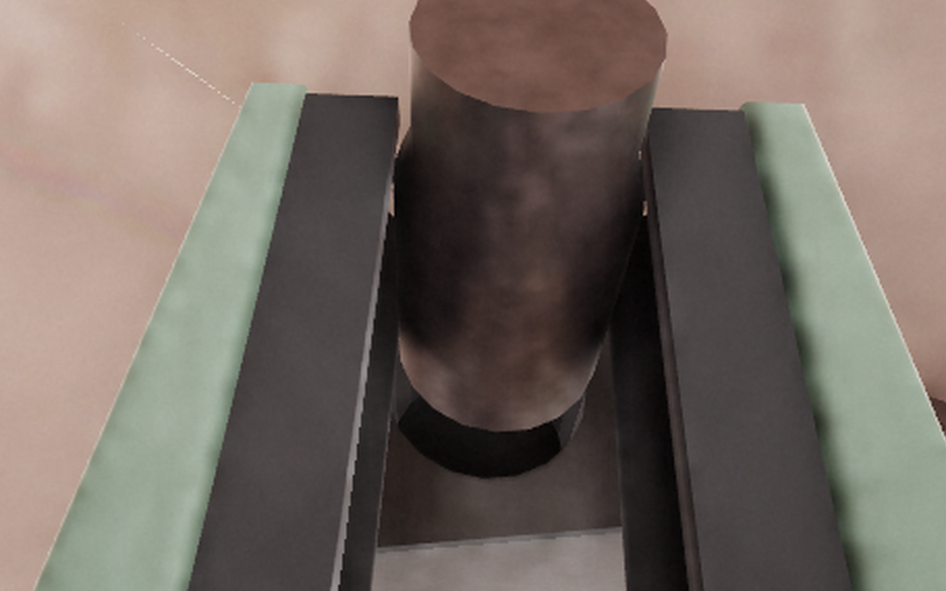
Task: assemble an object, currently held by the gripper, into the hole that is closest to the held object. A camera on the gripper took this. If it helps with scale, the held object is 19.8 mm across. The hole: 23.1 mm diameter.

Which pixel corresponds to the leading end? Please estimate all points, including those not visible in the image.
(496, 339)
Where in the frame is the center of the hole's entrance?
(485, 381)
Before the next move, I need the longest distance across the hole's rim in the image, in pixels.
200 px
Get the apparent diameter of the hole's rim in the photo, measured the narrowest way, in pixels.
177 px
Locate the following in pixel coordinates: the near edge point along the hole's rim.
(473, 477)
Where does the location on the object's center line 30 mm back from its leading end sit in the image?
(525, 117)
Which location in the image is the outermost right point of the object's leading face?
(596, 354)
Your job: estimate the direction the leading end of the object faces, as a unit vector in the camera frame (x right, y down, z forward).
[0.00, 0.67, 0.74]
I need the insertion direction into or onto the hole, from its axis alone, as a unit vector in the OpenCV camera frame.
[0.00, 0.66, 0.75]
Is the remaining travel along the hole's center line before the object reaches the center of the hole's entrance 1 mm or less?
no
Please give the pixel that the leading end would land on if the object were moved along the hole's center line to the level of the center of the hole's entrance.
(487, 407)
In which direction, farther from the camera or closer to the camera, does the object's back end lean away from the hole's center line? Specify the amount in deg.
farther, 1 degree
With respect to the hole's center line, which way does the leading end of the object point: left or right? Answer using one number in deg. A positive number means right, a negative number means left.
0
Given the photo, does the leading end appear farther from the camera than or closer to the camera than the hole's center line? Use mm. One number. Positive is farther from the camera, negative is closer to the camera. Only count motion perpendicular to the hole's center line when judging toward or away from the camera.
-3.2
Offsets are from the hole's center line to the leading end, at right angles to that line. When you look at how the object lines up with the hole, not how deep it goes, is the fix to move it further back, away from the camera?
Yes
